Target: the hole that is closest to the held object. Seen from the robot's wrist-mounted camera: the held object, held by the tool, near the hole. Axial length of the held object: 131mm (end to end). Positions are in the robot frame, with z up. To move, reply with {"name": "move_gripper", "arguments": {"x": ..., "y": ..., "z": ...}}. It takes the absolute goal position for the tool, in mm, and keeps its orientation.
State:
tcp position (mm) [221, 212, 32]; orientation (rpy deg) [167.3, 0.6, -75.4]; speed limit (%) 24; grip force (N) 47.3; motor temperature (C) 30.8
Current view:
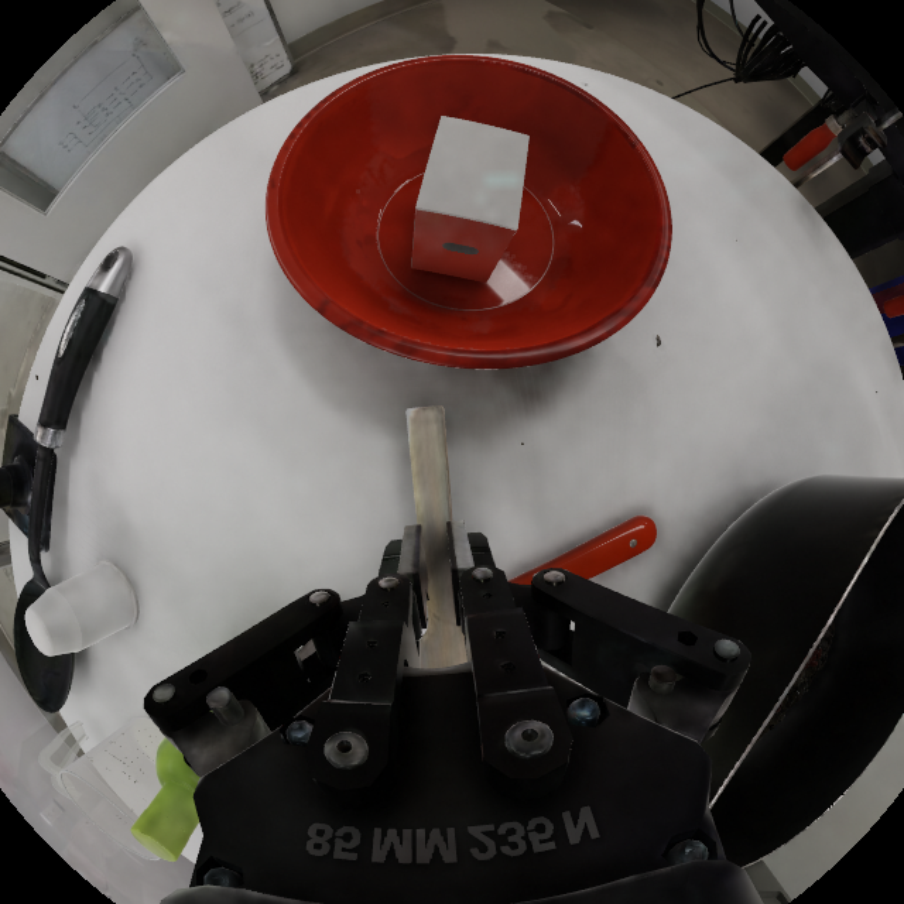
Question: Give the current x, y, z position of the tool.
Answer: [221, 212, 32]
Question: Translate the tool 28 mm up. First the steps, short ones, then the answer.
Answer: Now at [221, 212, 32]
Move by [0, 0, 28]
x: 221 + 0 = 221
y: 212 + 0 = 212
z: 32 + 28 = 60
Final answer: {"name": "move_gripper", "arguments": {"x": 221, "y": 212, "z": 60}}
